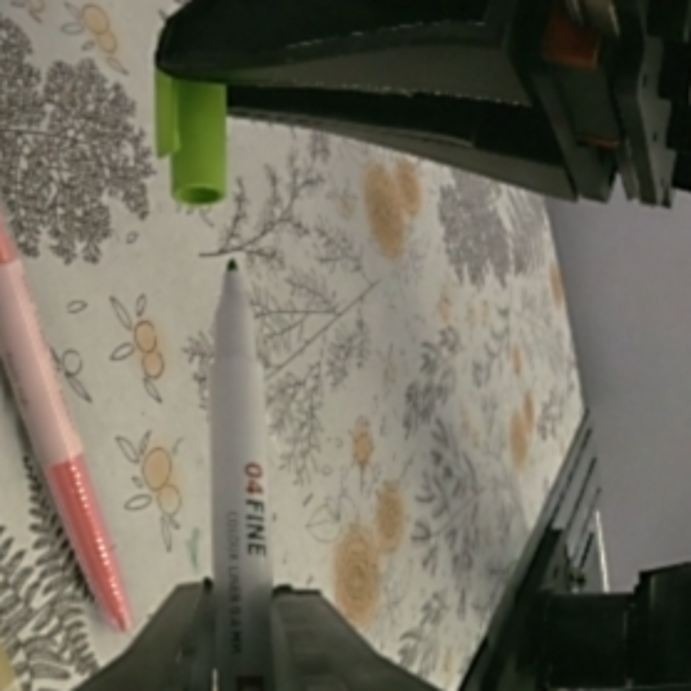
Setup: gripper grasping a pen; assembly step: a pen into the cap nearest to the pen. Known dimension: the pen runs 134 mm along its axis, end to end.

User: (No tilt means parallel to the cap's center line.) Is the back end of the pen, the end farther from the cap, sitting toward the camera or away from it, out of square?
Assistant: Toward the camera
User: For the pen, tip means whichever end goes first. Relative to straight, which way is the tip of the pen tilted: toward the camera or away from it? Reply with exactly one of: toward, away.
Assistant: away
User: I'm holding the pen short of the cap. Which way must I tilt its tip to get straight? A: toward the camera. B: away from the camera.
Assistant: A
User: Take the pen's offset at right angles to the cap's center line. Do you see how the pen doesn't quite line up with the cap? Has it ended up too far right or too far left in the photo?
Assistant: It's ended up too far right.
